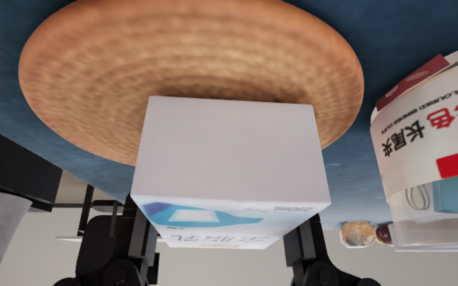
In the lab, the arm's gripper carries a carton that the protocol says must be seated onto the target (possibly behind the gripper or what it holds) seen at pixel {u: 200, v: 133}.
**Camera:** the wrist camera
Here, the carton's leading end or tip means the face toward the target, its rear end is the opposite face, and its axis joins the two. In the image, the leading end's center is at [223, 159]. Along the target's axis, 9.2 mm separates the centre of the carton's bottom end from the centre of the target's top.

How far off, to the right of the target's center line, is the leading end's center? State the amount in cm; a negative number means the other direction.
1.26
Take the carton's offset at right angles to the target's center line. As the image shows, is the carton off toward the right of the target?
Yes
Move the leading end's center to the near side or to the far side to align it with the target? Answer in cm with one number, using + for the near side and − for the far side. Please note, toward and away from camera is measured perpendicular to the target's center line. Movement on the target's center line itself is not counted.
1.47
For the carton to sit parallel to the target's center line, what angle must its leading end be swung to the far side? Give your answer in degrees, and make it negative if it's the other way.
-6.6
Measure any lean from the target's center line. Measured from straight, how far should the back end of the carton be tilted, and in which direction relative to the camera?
6.6°, away from the camera
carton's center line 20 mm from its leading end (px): [223, 194]
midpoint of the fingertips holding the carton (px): [223, 187]
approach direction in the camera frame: [-0.01, -0.92, 0.39]
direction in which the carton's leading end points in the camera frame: [0.00, -0.87, 0.50]
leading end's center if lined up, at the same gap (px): [200, 149]
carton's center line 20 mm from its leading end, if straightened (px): [223, 195]
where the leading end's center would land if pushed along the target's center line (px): [223, 144]
